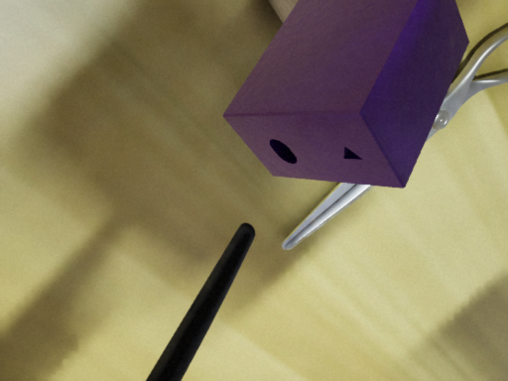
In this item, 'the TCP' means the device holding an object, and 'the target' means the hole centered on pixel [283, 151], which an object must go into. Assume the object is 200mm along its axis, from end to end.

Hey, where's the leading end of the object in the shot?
[250, 225]
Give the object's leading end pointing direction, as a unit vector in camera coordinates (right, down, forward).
[0.47, -0.81, 0.36]
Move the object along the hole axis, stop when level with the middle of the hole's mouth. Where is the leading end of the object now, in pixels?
[283, 167]
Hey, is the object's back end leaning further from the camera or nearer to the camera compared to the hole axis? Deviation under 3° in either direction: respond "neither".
neither
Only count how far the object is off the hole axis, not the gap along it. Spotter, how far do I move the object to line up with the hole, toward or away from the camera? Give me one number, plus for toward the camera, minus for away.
+6.3 mm
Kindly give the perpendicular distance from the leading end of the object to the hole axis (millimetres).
6.6
